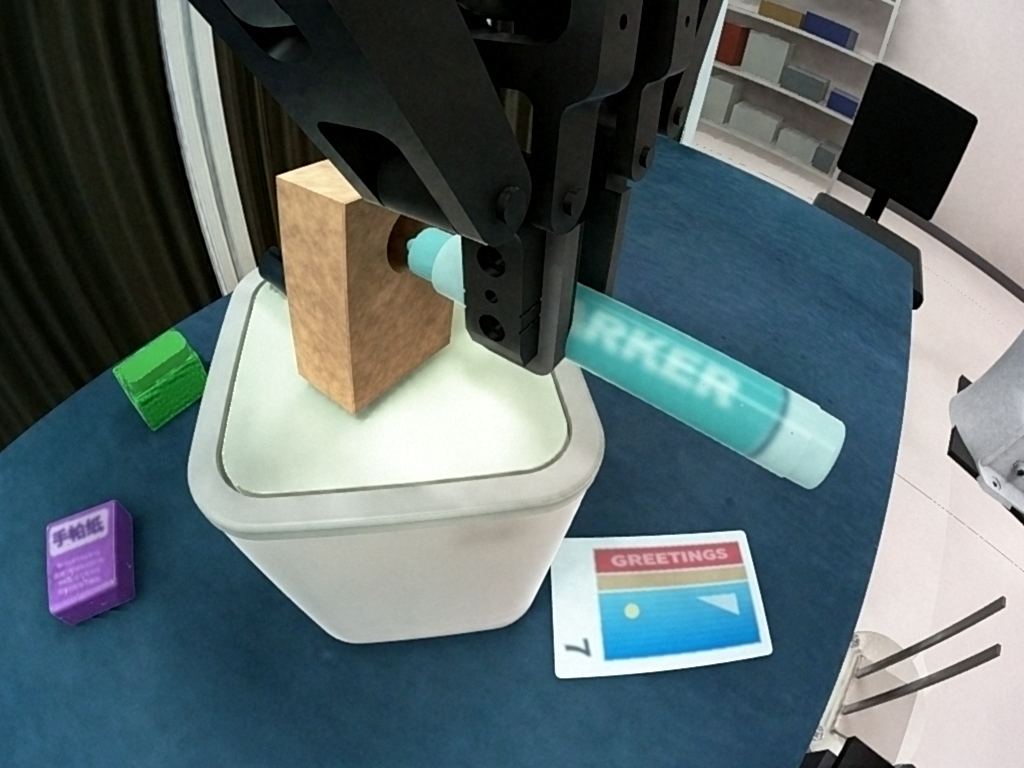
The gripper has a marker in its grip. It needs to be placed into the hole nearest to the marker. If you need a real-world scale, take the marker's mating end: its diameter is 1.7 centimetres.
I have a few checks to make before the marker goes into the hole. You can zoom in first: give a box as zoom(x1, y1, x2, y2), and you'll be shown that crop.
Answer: zoom(330, 160, 500, 330)
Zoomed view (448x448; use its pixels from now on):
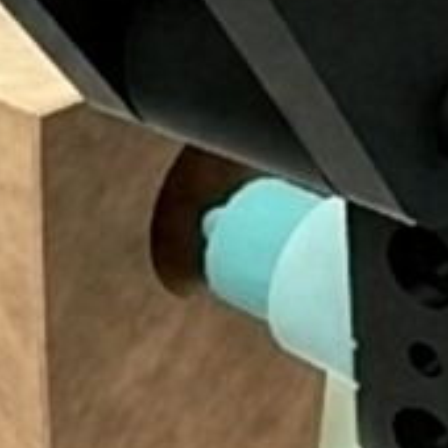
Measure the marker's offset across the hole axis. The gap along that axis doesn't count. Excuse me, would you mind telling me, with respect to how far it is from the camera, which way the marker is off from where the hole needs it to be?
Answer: Too near the camera
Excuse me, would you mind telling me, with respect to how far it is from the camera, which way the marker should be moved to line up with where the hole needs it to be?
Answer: Farther from the camera
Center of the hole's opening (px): x=221, y=204
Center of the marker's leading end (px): x=208, y=220
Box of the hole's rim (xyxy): [149, 106, 288, 298]
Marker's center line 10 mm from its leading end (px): x=278, y=251
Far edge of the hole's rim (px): x=272, y=227
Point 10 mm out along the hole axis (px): x=293, y=235
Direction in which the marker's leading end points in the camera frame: [-0.81, -0.46, 0.36]
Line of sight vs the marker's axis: 51 deg
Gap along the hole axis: 1.3 mm
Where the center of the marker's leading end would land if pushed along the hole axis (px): x=199, y=216
